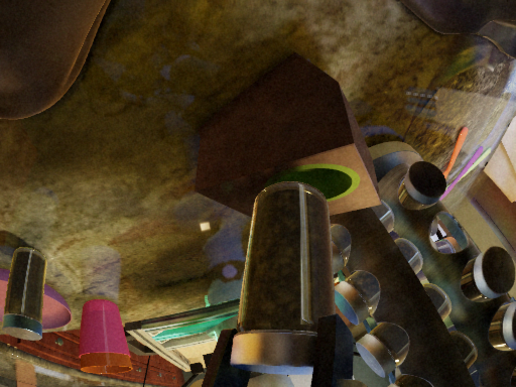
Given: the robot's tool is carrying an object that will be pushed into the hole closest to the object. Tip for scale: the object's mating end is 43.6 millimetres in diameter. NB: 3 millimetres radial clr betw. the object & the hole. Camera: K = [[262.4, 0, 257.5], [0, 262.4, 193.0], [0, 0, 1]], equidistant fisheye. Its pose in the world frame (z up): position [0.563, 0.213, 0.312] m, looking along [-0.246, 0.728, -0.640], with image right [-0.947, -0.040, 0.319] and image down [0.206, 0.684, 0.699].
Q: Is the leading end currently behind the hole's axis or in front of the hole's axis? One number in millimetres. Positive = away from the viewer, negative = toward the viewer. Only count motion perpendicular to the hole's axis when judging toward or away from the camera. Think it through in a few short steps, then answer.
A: Leading end at (291, 205), hole at (312, 187)
Gap along the axis ≈ 11.6 mm
Pushed straight in, it lands at (289, 187)
Its miss has a component of 1.7 px toward the viewer
Scale that way ≈ 0.66 px/mm
Offset = 1.7 / 0.66 = 2.6 mm
Answer: -2.6
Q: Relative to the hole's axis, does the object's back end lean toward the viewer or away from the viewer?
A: toward
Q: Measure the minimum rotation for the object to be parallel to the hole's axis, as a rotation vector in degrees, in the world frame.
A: [-18, -7, 8]
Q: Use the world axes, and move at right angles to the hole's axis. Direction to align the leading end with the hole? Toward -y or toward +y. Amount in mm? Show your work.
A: Move to the right ≈ 13.7 mm, along [-0.91, -0.22, 0.36]
Move away from the viewer ≈ 2.6 mm, along [-0.32, 0.91, -0.26]
y: 13.7 × -0.22 + 2.6 × 0.91 = -0.6 mm
Answer: 0.6 mm -y
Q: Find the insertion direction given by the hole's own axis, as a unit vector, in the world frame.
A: [-0.27, -0.35, -0.90]
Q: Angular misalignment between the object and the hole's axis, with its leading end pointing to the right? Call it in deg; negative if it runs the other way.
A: +3
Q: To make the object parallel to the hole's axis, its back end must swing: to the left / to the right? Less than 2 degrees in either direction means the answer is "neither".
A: right
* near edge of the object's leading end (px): (288, 179)
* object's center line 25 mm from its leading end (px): (290, 241)
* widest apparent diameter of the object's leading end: 71 px
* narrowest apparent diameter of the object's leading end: 47 px
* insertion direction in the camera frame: [-0.01, -0.92, 0.39]
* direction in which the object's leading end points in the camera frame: [0.10, -0.72, 0.68]
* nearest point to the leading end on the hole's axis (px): (314, 205)
